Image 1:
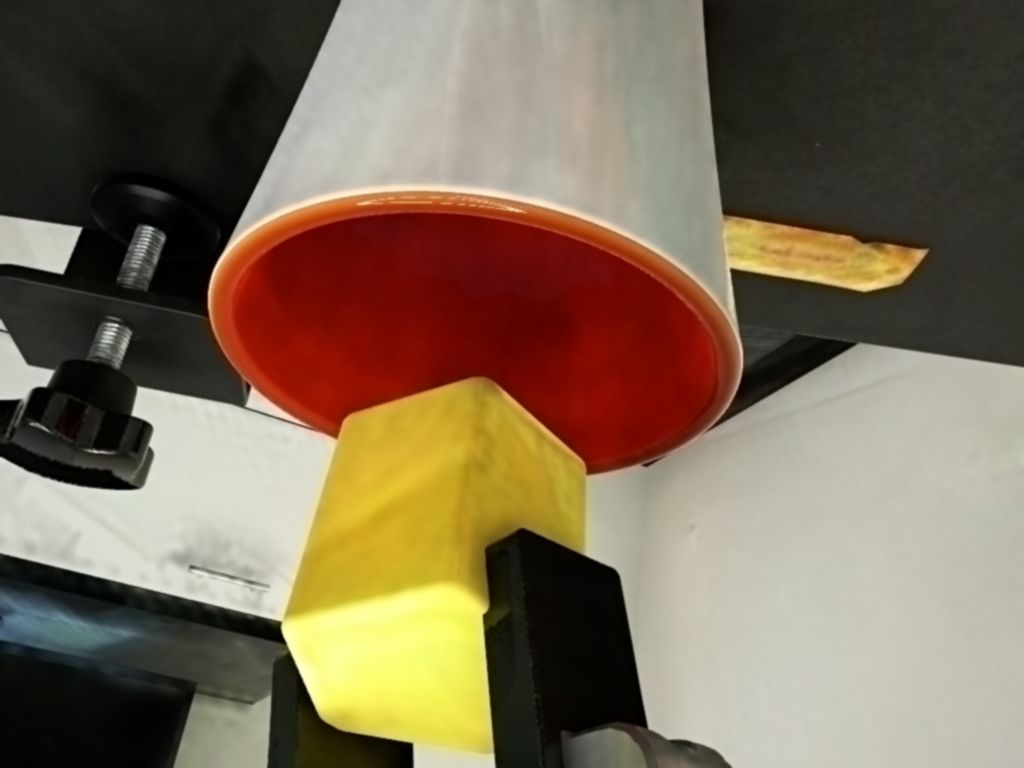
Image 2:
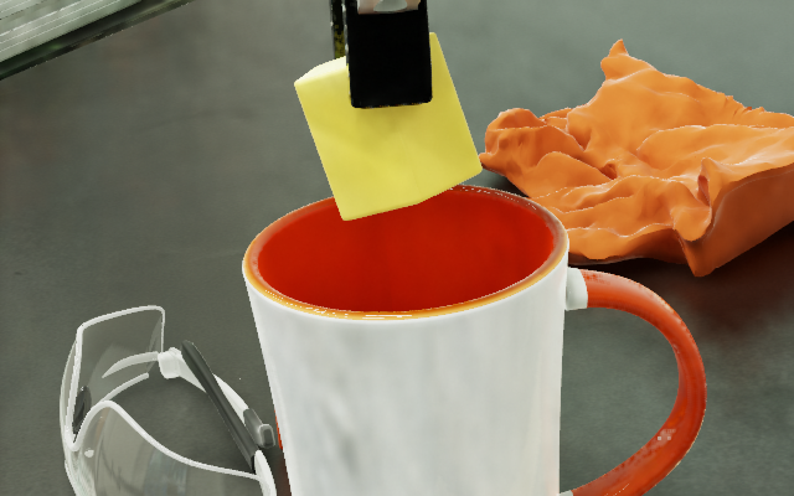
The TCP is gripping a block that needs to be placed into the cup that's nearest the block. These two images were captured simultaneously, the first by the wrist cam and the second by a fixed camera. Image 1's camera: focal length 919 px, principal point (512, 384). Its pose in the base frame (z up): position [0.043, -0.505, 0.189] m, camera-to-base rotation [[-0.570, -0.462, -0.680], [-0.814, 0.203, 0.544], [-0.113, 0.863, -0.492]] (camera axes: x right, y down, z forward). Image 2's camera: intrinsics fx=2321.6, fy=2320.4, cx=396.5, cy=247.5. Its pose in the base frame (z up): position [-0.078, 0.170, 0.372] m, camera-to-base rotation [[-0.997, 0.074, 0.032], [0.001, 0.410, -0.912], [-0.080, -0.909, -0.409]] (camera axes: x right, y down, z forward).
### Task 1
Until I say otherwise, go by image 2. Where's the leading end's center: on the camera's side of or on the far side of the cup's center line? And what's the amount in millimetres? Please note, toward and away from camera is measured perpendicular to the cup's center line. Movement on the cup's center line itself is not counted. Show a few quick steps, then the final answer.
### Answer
Image 2: leading end at (411, 193), cup at (404, 244)
Image 1: leading end at (460, 467), cup at (472, 374)
Let g be the gap along the axis, d the offset away from image 2's camera, and s the offset to the right in image 2
s ≈ 3.0 mm
In image 2 it looks 13.7 mm out along the axis: 0.91 g + 0.41 d = 13.7
In image 1 it looks 0.4 mm across the axis (right is positive): 0.73 d + 0.69 s = 0.4
Solving: g = 16.1 mm, d = -2.3 mm
=> 2.3 mm to the camera's side

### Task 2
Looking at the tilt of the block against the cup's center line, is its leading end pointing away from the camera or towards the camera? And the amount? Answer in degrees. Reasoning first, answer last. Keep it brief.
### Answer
If it were straight, the block would be seen about 67° from end-on
It's seen about 81° from end-on
Its rear end leans 81 - 67 = 14° away from the camera, so its leading end points towards the camera
=> 14° towards

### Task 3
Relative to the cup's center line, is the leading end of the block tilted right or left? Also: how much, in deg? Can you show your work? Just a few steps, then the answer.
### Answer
Leading end at (411, 193)
20 mm back along its center line: (387, 124)
If it were straight, that would be at (405, 125)
The difference has a component of 18.4 px left
At about 3.71 px/mm, that's 18.4 / 3.71 = 5.0 mm
Its rear end leans asin(5.0 / 20) = 14° that way, so its leading end points right
=> 14° right
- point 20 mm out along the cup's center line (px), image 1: (455, 480)
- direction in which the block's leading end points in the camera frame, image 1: [0.07, -0.65, 0.76]
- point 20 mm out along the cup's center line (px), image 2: (398, 178)
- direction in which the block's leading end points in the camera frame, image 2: [0.33, 0.93, 0.17]
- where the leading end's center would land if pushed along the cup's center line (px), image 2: (415, 247)
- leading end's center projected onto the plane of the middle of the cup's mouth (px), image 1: (472, 384)

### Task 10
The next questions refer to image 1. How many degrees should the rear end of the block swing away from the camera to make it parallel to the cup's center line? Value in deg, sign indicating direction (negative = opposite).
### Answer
20

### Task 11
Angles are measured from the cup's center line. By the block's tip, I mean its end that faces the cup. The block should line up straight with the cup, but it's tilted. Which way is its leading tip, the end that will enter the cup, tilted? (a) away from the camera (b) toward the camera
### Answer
a
